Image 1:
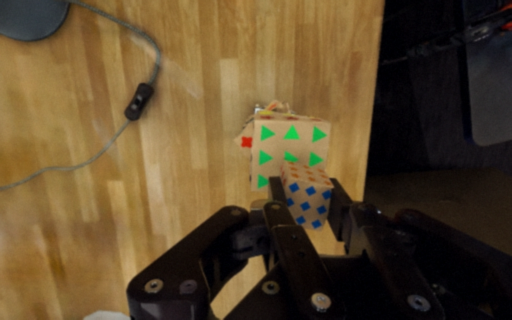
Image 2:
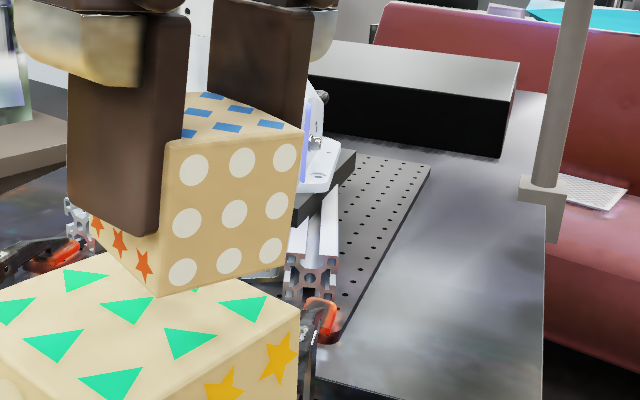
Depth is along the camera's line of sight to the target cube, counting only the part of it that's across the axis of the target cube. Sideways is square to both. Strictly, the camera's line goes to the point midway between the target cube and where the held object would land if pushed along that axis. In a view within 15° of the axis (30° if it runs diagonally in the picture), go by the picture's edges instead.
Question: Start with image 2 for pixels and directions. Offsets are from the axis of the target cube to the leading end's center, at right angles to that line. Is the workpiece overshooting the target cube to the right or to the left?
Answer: right
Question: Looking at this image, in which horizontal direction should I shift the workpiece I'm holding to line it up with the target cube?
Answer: To the left.
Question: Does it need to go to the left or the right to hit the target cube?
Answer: left
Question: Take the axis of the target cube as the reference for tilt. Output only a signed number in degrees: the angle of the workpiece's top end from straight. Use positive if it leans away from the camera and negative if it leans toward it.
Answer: -2
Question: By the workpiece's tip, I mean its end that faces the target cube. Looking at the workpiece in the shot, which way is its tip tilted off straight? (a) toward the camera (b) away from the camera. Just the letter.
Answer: b
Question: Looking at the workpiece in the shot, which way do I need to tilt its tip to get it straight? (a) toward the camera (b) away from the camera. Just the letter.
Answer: a
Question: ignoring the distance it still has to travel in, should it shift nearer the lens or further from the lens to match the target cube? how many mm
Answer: further from the lens, 7.1 mm
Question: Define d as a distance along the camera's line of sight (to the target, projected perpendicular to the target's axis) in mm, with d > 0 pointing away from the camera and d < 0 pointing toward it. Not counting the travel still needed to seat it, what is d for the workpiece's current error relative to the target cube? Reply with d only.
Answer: -7.1
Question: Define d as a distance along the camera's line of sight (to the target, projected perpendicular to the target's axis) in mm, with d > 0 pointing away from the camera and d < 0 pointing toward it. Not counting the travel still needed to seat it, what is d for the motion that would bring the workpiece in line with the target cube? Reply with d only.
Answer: 7.1
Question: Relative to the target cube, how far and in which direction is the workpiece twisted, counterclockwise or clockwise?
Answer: It's twisted 12° clockwise.
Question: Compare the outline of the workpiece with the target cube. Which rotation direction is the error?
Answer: Clockwise
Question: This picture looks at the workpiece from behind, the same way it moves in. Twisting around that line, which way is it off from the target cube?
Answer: Clockwise.
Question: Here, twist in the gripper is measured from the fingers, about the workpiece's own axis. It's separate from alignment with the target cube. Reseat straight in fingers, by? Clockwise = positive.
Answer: -13°
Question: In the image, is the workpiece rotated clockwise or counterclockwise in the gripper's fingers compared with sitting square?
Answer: clockwise
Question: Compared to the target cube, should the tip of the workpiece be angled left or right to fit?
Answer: Right.
